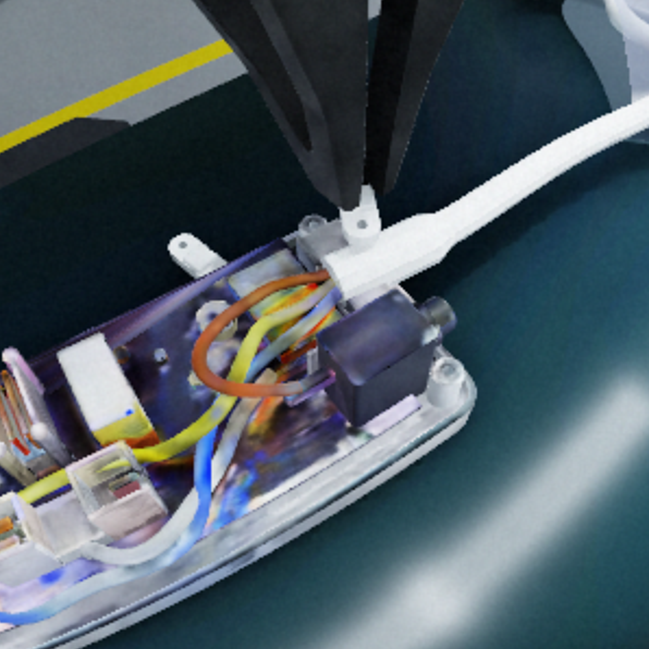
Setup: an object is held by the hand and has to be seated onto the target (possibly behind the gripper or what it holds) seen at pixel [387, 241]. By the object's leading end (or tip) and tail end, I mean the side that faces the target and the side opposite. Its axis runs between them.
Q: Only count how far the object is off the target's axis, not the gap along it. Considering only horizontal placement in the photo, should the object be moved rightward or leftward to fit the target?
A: It should be moved rightward.
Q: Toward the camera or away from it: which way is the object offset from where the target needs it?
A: Away
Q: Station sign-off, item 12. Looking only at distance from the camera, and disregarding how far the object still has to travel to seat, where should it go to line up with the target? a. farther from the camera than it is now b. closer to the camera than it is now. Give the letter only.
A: b
